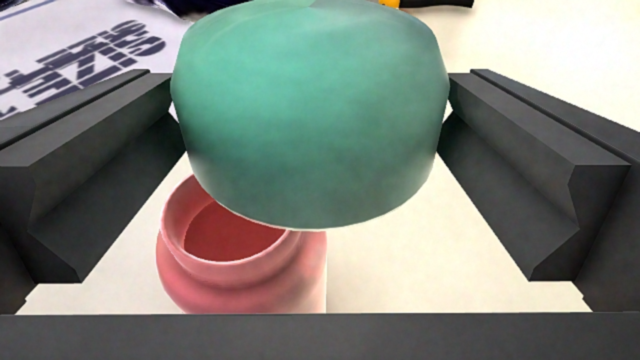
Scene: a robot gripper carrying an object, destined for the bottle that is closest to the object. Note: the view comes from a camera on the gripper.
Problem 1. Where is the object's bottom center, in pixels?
x=311, y=144
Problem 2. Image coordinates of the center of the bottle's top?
x=231, y=207
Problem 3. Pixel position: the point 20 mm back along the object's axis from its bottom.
x=310, y=87
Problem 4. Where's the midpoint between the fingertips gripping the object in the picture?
x=311, y=100
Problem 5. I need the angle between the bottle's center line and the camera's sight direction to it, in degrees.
38
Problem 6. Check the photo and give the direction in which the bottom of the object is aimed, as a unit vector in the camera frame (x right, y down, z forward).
[0.00, 0.72, 0.69]
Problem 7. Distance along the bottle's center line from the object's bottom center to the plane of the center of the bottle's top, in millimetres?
38 mm
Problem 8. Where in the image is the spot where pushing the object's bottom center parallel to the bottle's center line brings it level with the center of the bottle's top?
x=313, y=214
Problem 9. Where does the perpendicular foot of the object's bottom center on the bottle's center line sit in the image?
x=208, y=137
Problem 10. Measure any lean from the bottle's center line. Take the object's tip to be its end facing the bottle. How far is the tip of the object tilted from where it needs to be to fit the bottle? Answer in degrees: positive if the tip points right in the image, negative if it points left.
-2°
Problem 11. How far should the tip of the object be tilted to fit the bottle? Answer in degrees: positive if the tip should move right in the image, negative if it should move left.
+2°
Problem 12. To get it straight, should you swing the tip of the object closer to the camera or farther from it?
farther
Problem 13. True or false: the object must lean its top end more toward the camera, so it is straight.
True
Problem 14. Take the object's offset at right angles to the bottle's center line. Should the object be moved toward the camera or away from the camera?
away from the camera
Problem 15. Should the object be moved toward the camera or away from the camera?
away from the camera
